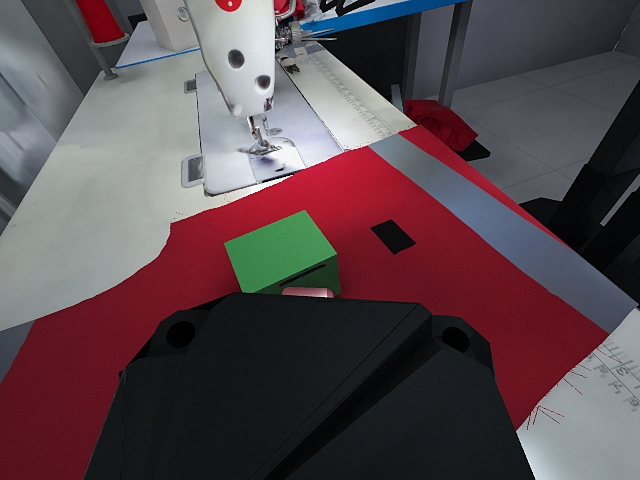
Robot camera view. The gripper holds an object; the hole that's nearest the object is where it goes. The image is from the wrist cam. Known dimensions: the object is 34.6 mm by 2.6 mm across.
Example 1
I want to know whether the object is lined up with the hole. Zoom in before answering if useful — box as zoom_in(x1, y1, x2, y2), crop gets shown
zoom_in(250, 240, 350, 340)
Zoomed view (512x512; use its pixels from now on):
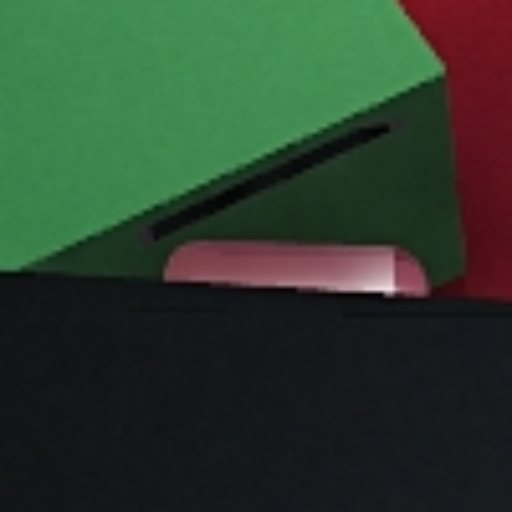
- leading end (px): (297, 249)
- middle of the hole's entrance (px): (273, 176)
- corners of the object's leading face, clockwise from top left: (177, 240), (413, 247), (411, 259), (177, 252)
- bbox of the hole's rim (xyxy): [148, 124, 386, 239]
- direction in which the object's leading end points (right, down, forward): [-0.01, -0.69, 0.73]
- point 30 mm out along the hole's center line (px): (373, 348)
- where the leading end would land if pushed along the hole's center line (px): (274, 209)
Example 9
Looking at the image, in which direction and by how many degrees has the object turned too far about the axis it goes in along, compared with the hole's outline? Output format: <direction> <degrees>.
clockwise 11
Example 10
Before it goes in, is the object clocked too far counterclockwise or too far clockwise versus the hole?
clockwise
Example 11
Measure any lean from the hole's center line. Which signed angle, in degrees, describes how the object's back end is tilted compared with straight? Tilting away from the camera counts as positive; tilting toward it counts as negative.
-8°
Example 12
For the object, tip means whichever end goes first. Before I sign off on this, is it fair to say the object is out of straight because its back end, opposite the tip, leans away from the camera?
No
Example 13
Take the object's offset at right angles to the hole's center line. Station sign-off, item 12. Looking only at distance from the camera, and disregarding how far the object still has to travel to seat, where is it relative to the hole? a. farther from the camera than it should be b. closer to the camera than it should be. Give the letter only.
a
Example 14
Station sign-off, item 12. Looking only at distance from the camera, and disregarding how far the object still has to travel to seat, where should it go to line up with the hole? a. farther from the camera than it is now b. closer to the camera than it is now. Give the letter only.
b
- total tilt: 26 degrees
